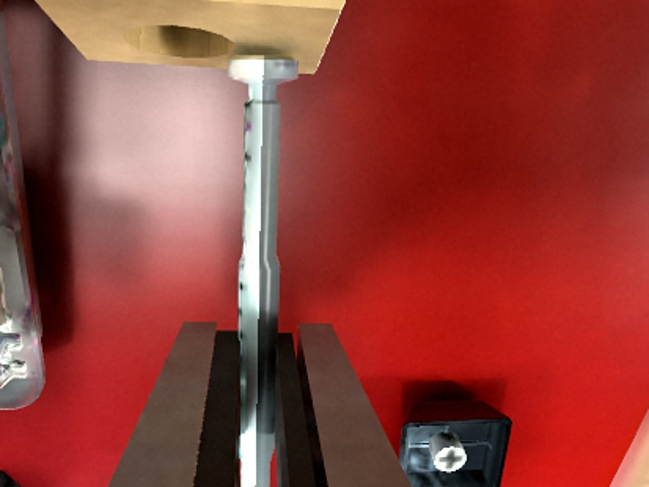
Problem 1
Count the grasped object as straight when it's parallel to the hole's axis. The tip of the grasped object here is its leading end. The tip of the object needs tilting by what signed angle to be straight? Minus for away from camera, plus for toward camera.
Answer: -12°
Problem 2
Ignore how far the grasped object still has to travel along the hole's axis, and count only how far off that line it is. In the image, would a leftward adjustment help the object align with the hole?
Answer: Yes
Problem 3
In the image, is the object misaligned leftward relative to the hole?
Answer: No
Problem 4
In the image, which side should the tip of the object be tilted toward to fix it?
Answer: Right
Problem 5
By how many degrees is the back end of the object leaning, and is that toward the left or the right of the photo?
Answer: 2°, toward the right.
